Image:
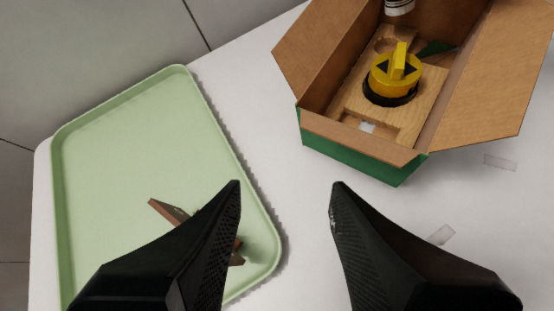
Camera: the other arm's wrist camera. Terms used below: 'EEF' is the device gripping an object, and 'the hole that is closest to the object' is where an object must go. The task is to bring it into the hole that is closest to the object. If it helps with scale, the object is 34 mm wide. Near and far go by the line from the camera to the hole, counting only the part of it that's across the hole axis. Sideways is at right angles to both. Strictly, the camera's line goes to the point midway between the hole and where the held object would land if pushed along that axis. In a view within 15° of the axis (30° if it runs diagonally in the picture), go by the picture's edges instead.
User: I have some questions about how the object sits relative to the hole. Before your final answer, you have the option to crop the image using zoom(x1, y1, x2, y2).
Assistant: zoom(340, 0, 440, 100)
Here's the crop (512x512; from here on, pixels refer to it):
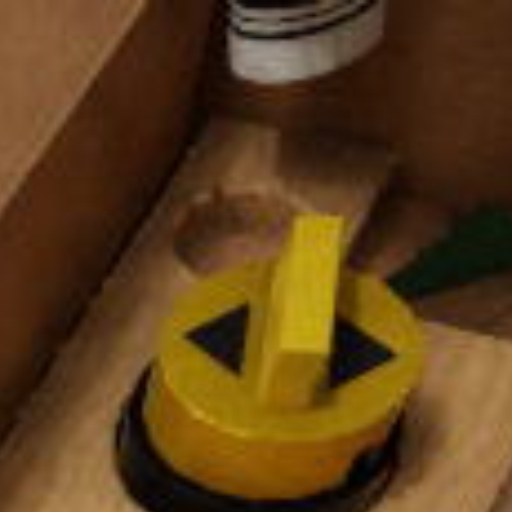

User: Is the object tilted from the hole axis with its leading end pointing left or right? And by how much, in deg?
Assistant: Right, 14°

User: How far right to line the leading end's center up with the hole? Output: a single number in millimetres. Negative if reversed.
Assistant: -0.8

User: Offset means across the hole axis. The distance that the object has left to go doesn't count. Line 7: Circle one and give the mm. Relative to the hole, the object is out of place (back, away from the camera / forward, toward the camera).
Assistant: Back, away from the camera, 18.9 mm

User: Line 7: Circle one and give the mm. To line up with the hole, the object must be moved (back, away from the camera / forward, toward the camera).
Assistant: Forward, toward the camera, 18.9 mm

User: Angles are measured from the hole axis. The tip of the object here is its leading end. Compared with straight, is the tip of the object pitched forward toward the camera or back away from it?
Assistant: The tip is pitched forward toward the camera.

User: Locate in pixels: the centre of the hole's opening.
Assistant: (244,234)

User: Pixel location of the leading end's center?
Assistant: (304,45)

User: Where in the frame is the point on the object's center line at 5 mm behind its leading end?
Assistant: (305,24)

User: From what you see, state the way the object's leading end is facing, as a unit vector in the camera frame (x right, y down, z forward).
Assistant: [0.35, 0.57, 0.74]

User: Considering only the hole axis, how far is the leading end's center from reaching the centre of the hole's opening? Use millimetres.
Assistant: 41.3 mm

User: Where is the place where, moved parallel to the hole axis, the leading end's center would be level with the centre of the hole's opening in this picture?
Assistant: (261,187)
